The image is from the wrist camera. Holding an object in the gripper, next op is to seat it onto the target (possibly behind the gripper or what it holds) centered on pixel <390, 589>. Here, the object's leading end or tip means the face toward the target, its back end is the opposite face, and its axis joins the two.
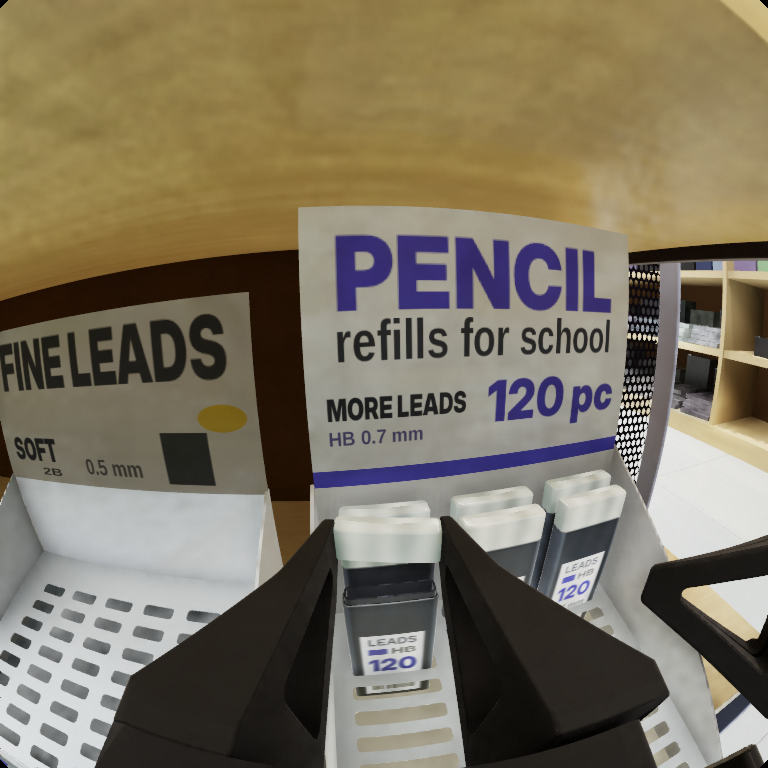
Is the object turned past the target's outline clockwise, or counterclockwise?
clockwise
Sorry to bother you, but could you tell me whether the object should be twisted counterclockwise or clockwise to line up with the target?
Counterclockwise
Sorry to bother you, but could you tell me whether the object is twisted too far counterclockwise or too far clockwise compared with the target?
Clockwise
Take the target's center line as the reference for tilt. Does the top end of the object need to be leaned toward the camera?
No
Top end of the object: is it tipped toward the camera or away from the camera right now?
toward
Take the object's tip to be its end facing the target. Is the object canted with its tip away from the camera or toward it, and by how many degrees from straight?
Tip away from the camera, 1.8°
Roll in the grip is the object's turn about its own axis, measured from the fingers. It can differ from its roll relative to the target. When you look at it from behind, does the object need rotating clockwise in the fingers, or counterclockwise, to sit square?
counterclockwise
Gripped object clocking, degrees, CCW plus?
-5.8°
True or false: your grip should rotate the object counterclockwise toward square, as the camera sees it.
True
